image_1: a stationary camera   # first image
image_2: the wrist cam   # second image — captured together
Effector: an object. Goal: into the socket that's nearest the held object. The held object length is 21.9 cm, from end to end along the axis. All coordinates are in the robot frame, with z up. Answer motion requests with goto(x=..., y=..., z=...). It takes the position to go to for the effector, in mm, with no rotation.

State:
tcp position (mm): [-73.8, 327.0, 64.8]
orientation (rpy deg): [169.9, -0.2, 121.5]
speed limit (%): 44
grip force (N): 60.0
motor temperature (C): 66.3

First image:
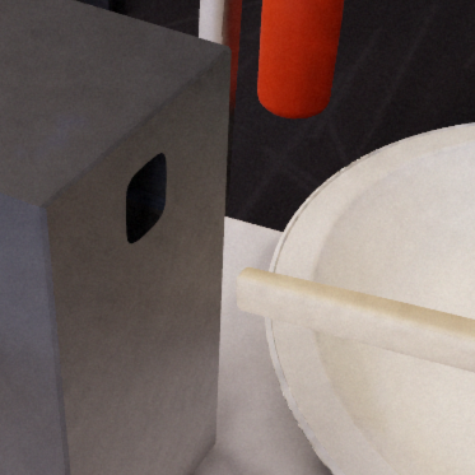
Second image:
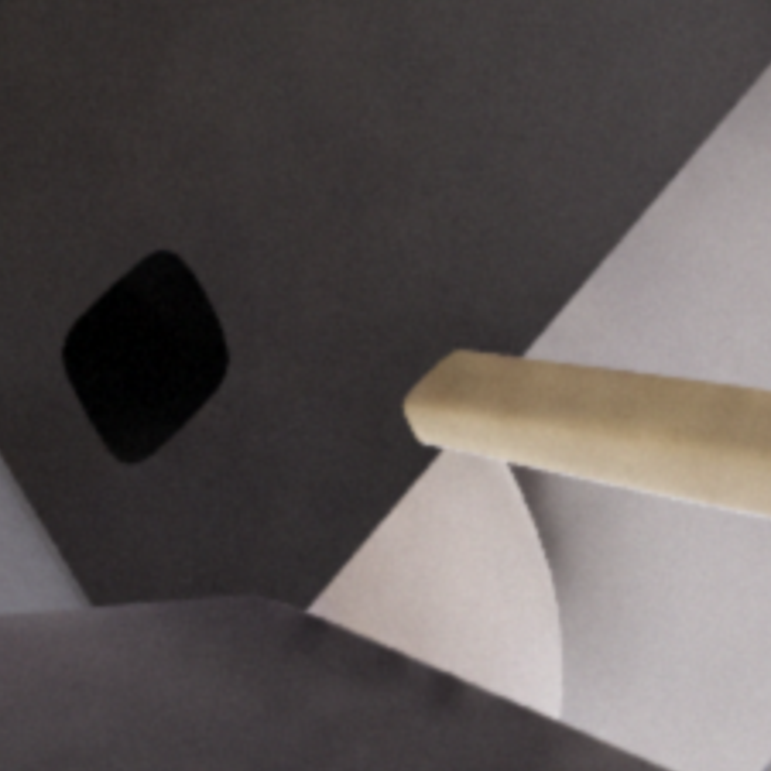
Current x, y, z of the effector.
[-73.8, 327.0, 64.8]

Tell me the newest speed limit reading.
44%
